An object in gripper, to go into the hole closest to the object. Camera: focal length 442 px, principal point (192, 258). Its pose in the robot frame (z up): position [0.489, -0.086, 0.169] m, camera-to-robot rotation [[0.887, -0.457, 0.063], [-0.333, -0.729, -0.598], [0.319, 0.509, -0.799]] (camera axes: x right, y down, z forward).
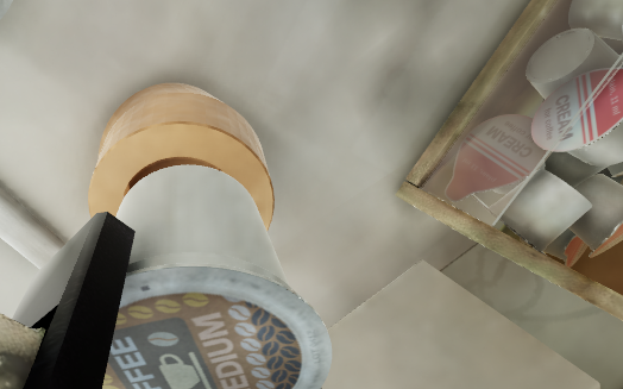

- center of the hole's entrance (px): (181, 211)
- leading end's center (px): (188, 227)
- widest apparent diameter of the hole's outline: 120 px
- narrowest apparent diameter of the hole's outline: 101 px
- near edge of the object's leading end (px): (189, 162)
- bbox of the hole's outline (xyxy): [121, 156, 241, 258]
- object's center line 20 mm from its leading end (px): (189, 279)
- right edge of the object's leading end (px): (258, 227)
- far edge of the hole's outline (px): (180, 258)
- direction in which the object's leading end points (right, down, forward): [-0.02, -0.64, 0.77]
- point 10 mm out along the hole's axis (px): (181, 228)
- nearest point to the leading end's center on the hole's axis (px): (179, 278)
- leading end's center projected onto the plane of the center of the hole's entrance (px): (188, 164)
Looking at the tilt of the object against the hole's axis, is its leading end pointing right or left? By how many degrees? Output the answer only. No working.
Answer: 1° left
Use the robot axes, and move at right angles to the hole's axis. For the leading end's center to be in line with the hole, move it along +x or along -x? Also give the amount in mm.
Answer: 8 mm -x
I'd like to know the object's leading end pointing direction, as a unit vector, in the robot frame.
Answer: [0.33, 0.01, -0.95]
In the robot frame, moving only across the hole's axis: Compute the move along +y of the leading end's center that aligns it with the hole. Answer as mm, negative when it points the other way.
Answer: -16
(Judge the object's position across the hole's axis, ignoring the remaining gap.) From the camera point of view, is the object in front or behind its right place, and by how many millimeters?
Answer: In front, 18 mm
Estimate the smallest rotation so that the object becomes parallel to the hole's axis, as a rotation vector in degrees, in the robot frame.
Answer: [-1, -1, 0]
